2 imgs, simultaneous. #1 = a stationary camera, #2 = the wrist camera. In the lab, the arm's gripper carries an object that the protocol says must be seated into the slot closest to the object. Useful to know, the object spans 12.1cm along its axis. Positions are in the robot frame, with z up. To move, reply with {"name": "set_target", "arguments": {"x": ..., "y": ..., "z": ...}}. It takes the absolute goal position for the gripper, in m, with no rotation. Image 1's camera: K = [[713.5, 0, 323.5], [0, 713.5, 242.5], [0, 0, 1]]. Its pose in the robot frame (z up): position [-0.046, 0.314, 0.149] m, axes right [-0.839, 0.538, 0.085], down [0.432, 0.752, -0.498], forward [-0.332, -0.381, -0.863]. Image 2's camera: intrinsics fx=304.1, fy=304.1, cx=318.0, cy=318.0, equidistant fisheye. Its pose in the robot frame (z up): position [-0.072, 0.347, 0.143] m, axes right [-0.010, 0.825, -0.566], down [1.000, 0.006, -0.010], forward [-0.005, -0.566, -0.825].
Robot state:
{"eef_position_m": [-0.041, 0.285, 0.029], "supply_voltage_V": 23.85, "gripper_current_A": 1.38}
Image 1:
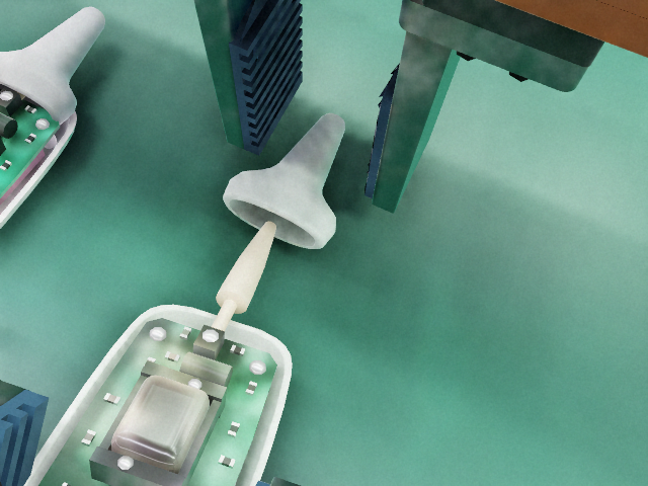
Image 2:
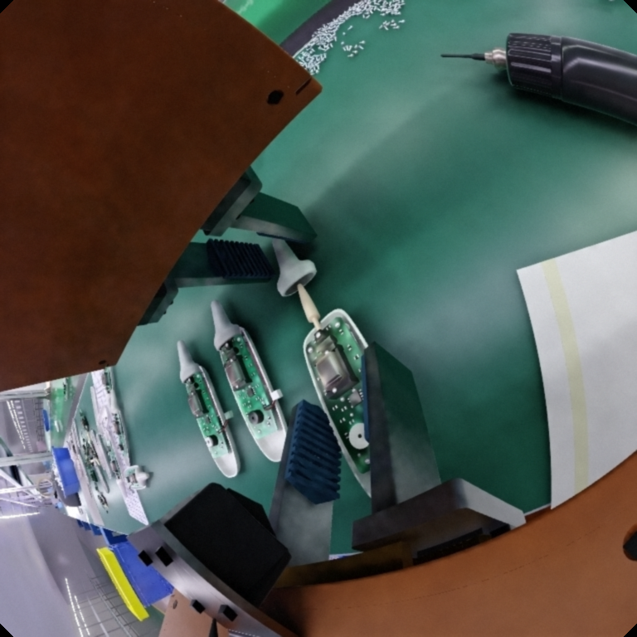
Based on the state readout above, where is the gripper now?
[-0.041, 0.285, 0.029]
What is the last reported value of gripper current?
1.38 A
